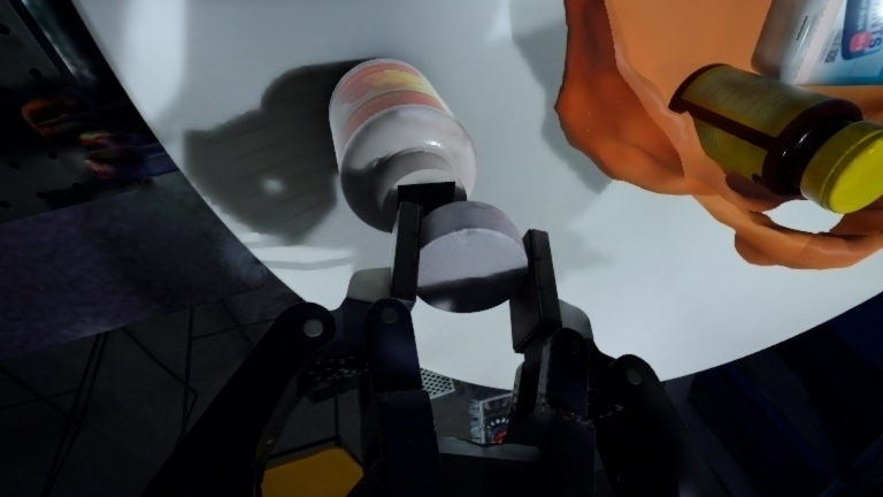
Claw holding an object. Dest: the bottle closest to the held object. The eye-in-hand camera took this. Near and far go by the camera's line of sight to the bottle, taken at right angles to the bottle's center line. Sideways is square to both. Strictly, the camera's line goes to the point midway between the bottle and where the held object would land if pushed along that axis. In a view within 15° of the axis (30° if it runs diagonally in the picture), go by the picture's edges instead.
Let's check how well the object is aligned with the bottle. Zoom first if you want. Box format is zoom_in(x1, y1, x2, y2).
zoom_in(340, 100, 550, 310)
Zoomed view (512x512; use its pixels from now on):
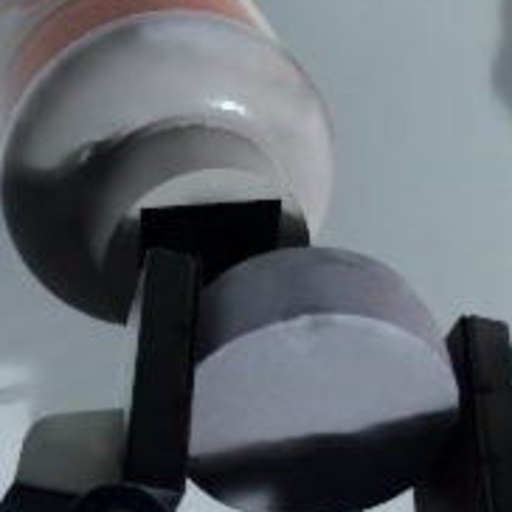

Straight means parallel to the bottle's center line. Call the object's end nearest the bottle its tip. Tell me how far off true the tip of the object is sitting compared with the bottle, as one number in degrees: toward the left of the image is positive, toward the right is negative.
-13°

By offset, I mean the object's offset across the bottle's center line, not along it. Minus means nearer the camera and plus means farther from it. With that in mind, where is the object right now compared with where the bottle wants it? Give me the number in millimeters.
+10.4 mm

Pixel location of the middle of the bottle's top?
[208, 264]

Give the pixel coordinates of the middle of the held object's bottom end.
[303, 347]

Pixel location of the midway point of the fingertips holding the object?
[313, 323]

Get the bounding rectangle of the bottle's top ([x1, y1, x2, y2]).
[102, 168, 310, 350]

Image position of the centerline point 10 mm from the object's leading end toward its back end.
[310, 395]

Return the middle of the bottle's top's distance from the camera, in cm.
16.0 cm

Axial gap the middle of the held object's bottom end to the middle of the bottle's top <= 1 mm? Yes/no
no

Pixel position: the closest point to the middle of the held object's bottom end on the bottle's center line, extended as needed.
[232, 319]

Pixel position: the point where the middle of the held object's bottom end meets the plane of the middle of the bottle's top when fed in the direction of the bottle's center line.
[276, 293]

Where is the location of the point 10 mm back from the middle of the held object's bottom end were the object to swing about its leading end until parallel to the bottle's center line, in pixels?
[325, 390]
